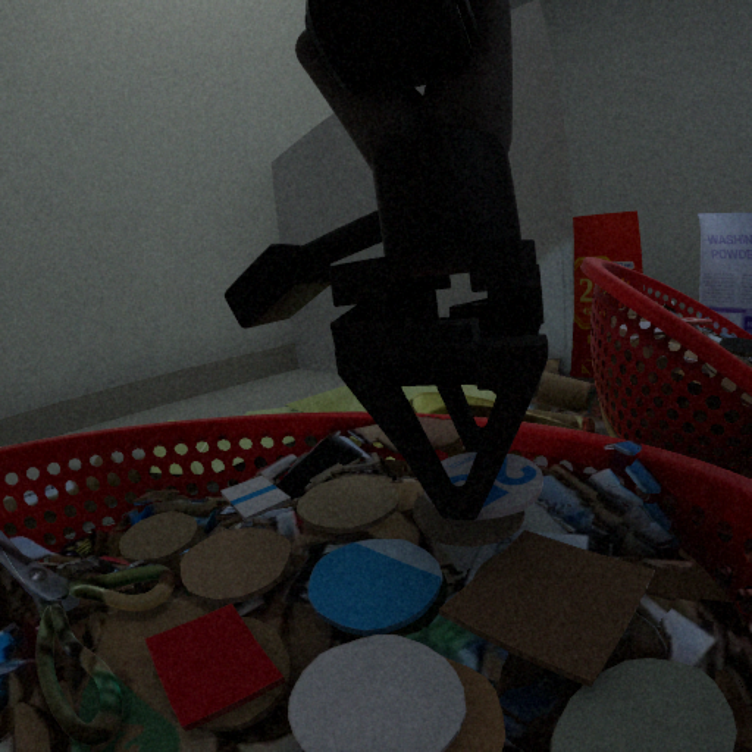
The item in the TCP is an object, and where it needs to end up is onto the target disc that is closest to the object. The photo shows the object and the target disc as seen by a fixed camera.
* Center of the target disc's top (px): [469, 505]
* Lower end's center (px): [482, 484]
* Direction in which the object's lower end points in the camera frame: [0.11, 0.97, 0.22]
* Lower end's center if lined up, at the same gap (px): [468, 483]
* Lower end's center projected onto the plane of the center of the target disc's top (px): [482, 506]
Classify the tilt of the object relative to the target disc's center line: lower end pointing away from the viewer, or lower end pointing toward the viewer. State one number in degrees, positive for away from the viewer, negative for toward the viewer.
0
